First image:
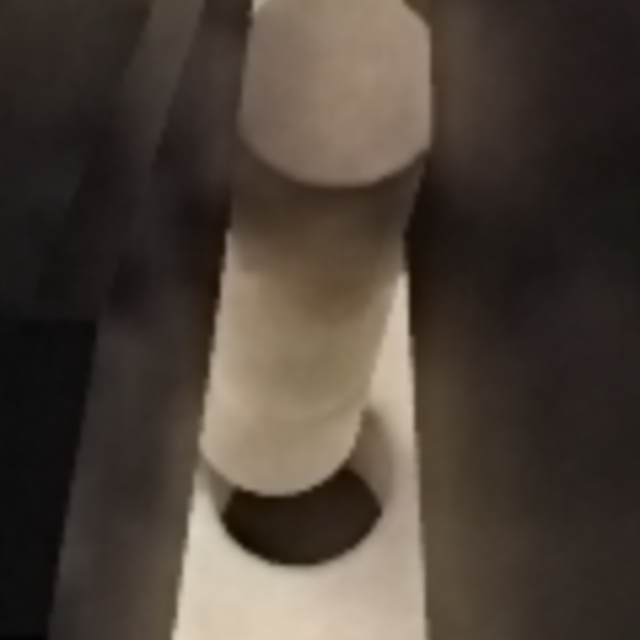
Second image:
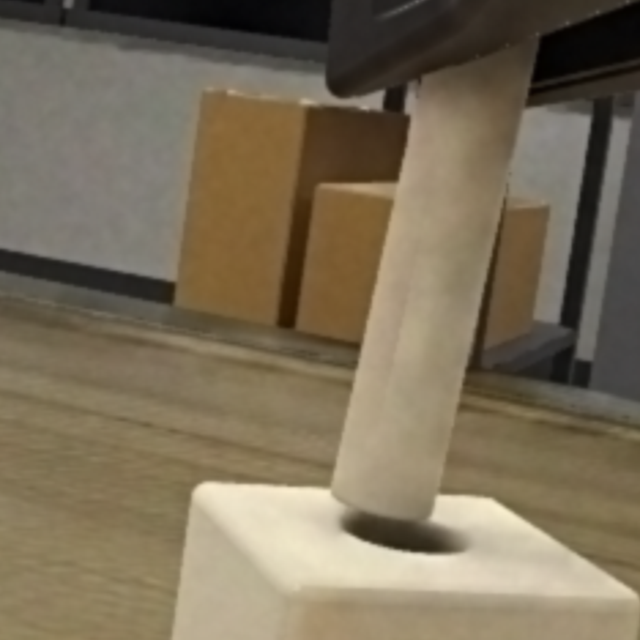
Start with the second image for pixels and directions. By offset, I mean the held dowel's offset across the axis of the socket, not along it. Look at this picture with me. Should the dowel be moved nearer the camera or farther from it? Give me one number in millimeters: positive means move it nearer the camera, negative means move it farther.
+1 mm

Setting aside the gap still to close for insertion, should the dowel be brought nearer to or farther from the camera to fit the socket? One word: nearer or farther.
nearer

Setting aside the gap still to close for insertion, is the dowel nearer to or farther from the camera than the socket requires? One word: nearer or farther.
farther

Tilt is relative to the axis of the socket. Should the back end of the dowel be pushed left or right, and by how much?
Left, 4°

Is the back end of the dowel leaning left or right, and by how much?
Right, 4°

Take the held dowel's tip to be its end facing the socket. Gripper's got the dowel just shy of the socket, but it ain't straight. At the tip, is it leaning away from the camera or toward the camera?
Toward

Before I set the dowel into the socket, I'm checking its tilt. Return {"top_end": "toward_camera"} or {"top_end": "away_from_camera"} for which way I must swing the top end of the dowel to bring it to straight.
{"top_end": "toward_camera"}

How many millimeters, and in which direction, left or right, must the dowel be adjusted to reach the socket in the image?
3 mm, right

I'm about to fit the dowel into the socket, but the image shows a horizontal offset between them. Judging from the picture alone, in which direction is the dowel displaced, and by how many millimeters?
Left, 3 mm.

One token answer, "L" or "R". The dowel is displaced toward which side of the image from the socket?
L
